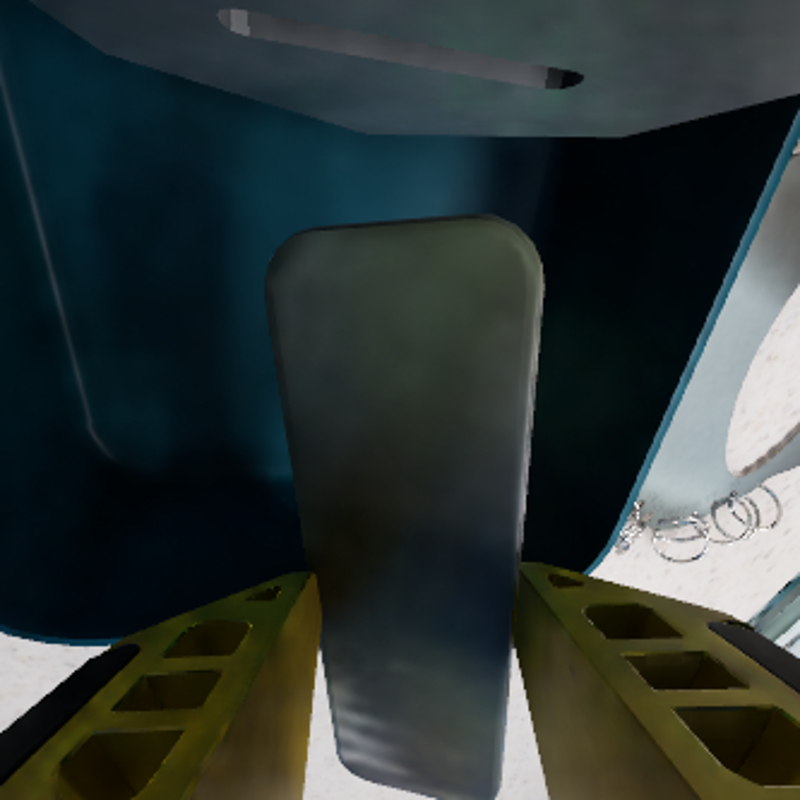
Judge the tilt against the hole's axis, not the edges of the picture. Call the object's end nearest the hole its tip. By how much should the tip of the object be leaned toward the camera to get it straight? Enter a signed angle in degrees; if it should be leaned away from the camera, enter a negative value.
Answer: 4°
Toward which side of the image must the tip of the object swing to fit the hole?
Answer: Right
